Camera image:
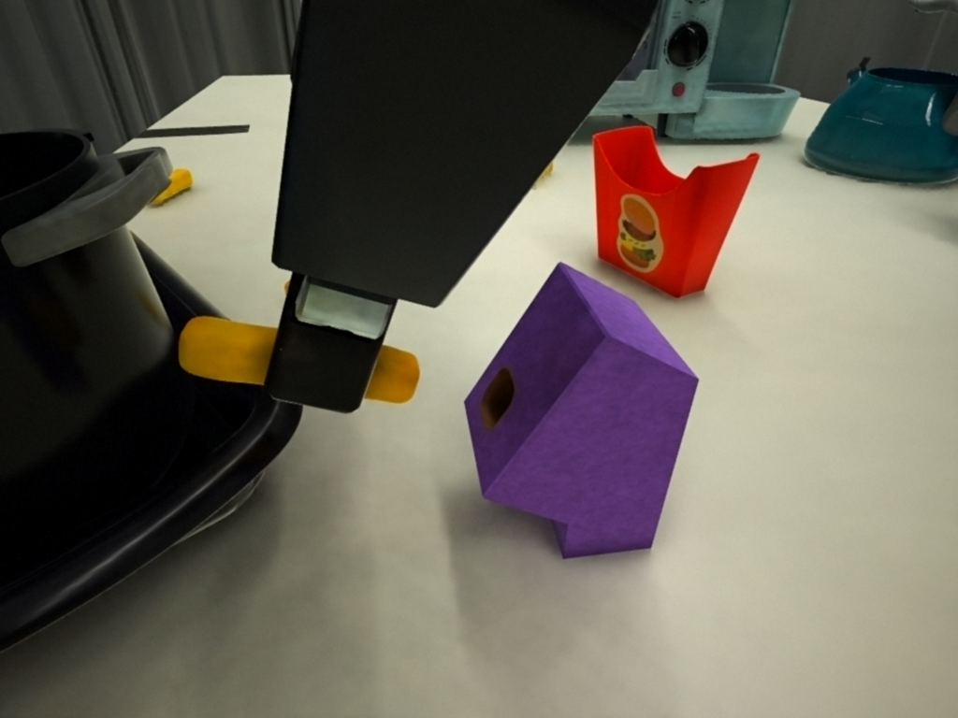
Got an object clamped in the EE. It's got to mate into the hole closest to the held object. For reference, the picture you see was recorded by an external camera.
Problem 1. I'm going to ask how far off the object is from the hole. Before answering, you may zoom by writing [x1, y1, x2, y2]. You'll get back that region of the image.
[250, 160, 610, 520]
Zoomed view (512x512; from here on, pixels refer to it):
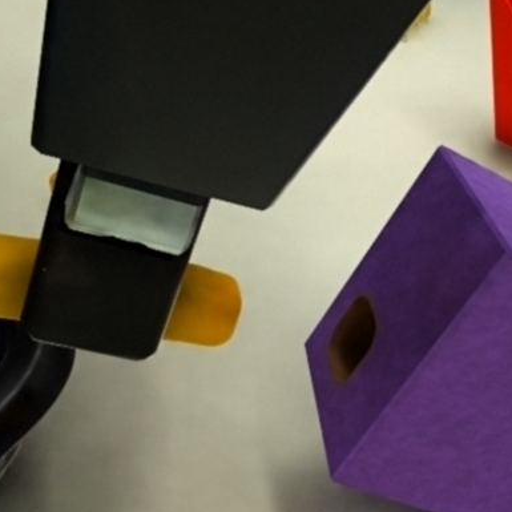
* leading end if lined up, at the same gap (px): (250, 299)
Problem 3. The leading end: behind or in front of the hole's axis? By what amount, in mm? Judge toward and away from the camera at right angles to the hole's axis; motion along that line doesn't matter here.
behind, 4.1 mm
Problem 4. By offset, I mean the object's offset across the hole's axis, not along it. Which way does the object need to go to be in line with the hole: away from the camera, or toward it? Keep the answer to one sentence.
It needs to go toward the camera.
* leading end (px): (237, 311)
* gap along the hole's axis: 20.7 mm
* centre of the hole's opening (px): (351, 338)
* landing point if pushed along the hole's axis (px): (336, 349)
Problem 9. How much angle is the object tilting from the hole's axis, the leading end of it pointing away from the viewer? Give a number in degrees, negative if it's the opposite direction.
-7.8
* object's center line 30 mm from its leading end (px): (61, 284)
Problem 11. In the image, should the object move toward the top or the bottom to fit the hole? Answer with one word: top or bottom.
top
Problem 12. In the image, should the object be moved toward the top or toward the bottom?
Top
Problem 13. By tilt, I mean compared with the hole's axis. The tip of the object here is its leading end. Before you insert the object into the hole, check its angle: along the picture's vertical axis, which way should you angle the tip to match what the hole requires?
Down
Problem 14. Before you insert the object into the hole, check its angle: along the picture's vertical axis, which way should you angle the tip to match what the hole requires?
Down
